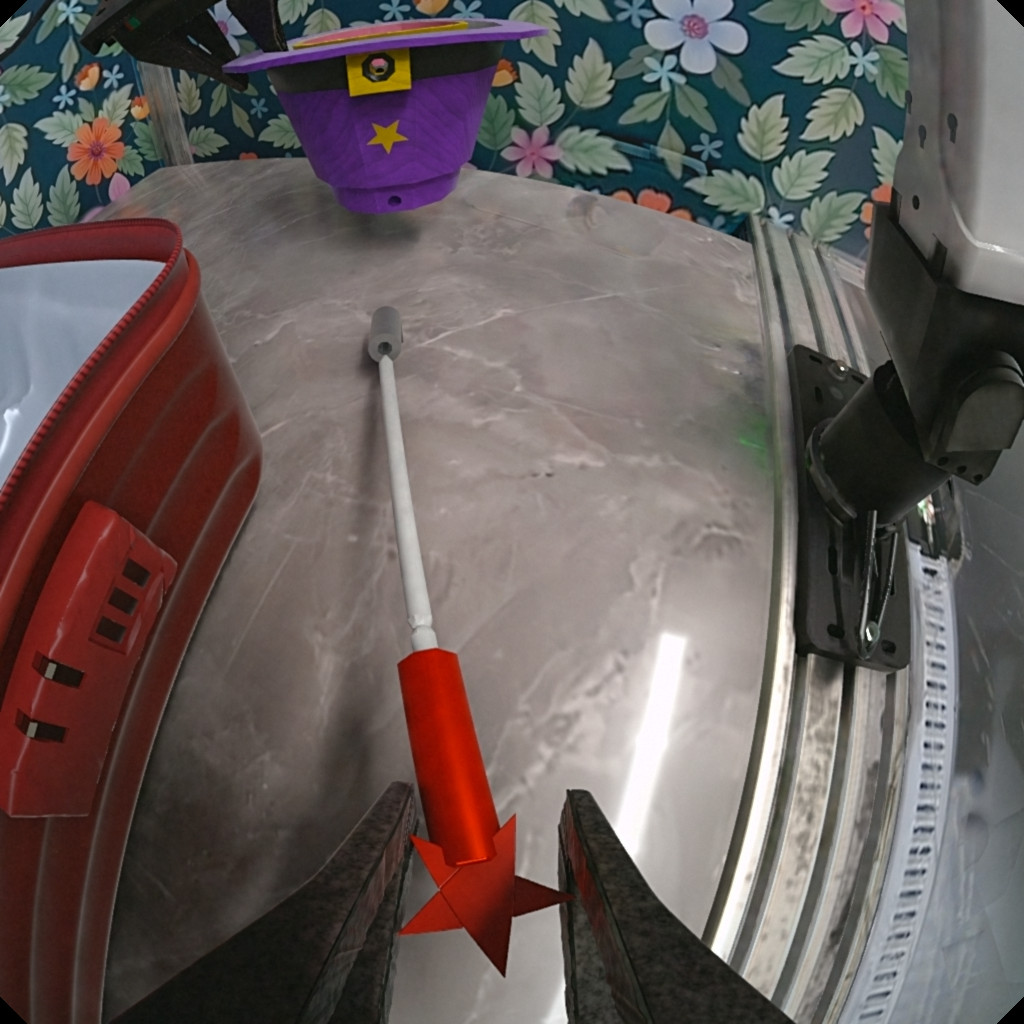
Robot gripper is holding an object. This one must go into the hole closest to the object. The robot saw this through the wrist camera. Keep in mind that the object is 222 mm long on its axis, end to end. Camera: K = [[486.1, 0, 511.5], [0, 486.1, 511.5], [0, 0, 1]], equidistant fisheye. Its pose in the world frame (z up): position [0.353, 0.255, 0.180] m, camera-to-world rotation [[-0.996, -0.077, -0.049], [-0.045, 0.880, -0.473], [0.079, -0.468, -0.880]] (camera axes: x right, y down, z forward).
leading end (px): [385, 356]
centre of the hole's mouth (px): [384, 348]
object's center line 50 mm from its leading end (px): [391, 416]
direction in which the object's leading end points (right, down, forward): [-0.25, -0.70, 0.67]
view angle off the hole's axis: 25°
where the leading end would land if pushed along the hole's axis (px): [385, 356]
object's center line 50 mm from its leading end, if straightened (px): [383, 414]

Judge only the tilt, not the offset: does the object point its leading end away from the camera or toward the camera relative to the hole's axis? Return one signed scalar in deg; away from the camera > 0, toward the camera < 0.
-1

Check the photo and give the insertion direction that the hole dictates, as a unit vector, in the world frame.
[0.22, -0.93, -0.30]

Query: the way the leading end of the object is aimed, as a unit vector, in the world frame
[0.27, -0.92, -0.28]

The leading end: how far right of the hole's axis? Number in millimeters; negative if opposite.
0.4

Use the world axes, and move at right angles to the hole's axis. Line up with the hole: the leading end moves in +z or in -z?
+z

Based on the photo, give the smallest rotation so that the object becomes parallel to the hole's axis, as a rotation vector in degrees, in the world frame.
[1, 1, -3]

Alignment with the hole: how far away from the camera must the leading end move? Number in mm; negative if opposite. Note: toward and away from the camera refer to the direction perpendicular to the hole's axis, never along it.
-4.2

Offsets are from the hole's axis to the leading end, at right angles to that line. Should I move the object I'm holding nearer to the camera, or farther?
I should move it nearer.
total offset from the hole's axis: 4.2 mm
